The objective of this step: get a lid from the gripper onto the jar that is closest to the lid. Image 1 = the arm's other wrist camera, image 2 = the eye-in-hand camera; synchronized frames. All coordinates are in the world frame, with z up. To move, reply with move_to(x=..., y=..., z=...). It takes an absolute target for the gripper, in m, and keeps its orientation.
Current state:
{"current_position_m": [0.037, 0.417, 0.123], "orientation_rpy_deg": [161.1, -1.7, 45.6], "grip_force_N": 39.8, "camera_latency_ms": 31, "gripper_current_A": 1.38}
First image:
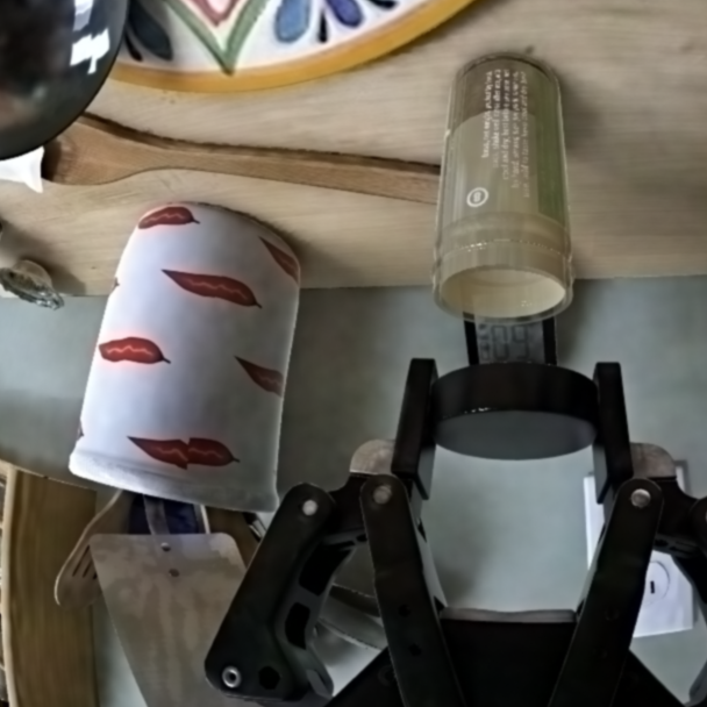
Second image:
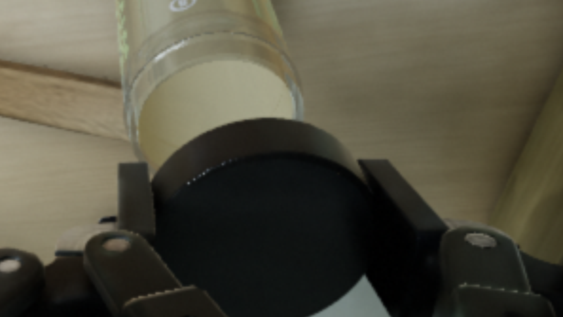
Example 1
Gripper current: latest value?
1.38 A
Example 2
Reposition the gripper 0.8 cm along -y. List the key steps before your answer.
Now at [0.037, 0.417, 0.123]
Move by [0.000, -0.008, 0.000]
x: 0.037 + 0.000 = 0.037
y: 0.417 - 0.008 = 0.409
z: 0.123 + 0.000 = 0.123
Final answer: move_to(x=0.037, y=0.409, z=0.123)
